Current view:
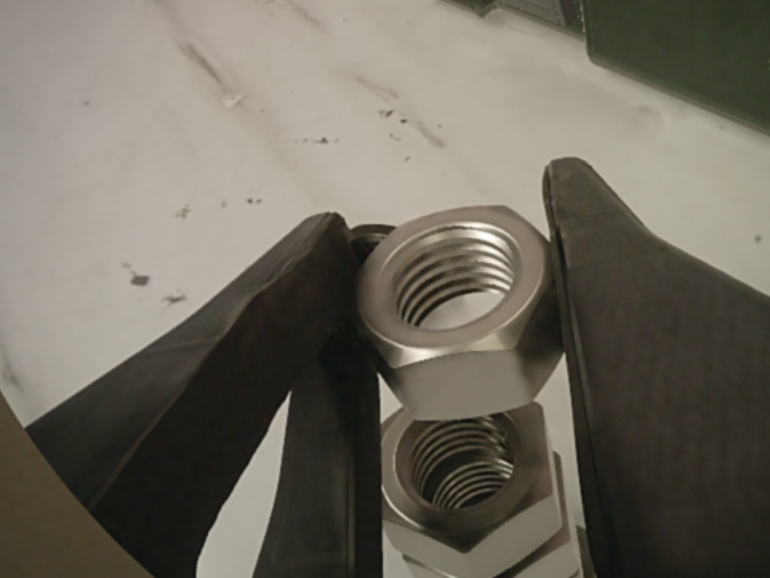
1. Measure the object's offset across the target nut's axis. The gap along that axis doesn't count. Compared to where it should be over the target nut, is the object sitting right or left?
right
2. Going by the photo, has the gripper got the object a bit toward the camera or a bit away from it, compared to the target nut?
A bit away from the camera, 4 mm.
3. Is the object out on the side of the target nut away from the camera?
Yes
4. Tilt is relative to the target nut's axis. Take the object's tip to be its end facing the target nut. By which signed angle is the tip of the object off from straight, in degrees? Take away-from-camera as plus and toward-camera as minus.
-4°
